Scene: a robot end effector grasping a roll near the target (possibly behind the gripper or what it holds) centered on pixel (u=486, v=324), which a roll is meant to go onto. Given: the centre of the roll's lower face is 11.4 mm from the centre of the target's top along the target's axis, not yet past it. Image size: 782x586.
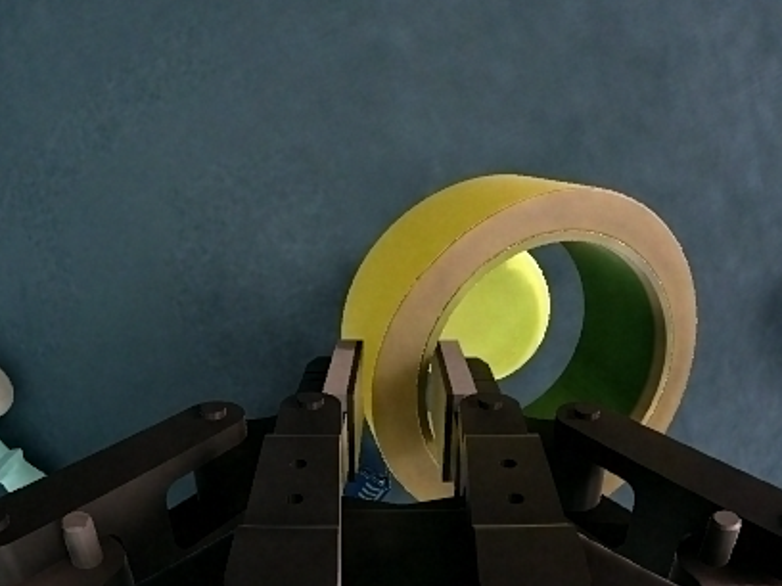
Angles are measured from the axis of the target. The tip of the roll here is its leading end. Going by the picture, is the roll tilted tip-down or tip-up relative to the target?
tip-up

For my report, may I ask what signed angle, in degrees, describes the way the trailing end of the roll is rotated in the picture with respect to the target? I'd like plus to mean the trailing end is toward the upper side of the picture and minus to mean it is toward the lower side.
-5°
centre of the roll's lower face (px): (491, 323)

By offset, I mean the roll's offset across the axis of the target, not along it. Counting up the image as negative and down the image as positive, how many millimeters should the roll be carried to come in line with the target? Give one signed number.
+3 mm

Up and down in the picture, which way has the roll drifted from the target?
Up
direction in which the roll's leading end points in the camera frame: [-0.23, -0.18, 0.96]

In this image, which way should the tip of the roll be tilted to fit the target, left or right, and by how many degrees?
Right, 11 degrees
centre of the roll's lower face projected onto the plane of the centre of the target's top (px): (484, 315)
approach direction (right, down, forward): [-0.04, -0.11, 0.99]
